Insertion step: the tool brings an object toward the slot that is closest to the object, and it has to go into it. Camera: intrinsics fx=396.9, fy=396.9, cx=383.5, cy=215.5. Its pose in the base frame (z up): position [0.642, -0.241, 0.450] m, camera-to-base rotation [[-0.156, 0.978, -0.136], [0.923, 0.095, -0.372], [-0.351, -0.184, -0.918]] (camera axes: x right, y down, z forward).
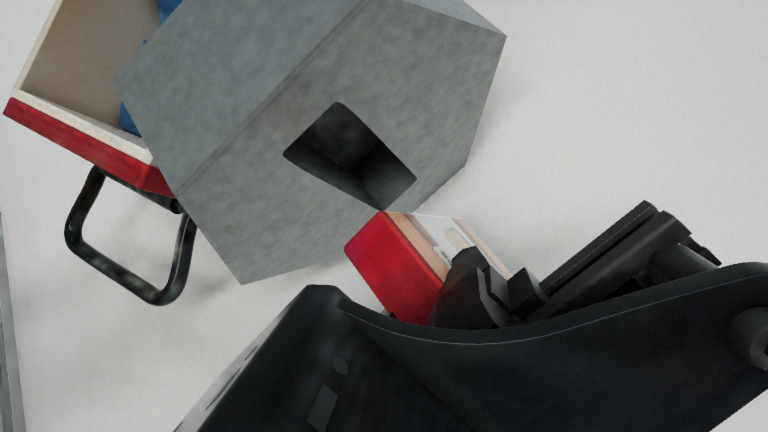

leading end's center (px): (413, 229)
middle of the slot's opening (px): (366, 170)
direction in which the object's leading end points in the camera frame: [-0.59, -0.73, 0.34]
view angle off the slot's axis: 61.7 degrees
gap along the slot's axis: 25.6 mm
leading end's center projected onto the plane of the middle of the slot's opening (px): (371, 179)
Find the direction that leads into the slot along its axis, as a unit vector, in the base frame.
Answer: [-0.67, -0.74, 0.00]
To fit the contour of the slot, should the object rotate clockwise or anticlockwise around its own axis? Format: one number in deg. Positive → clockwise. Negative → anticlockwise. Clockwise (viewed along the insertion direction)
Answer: 10.6
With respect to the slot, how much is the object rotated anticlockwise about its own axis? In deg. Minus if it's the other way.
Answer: 10.6
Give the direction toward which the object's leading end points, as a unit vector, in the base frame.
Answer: [-0.67, -0.74, 0.03]
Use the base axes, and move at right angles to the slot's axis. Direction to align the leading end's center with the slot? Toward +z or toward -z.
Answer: +z
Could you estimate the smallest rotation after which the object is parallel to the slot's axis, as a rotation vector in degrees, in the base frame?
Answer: [1, -1, 0]
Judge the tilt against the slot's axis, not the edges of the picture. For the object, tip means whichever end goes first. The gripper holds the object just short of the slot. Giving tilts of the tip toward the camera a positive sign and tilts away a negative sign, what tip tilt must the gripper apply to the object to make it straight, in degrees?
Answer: -1.9°
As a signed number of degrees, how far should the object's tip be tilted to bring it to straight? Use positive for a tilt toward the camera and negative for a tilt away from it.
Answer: -1.9°
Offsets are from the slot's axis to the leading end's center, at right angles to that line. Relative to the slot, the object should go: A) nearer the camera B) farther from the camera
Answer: A
